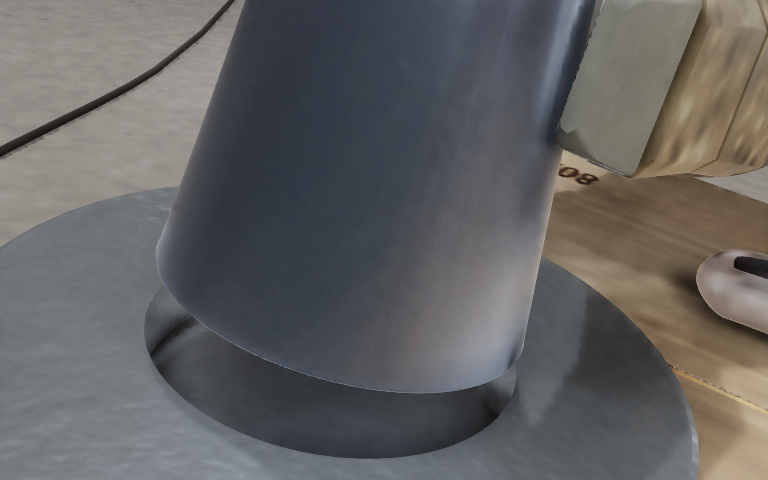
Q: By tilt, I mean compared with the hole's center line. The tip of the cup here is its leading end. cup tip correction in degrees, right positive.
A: 5
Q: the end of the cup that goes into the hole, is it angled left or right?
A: left
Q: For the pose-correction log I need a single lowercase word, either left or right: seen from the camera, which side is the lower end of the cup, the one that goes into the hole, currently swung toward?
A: left
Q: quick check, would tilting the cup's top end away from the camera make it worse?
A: yes
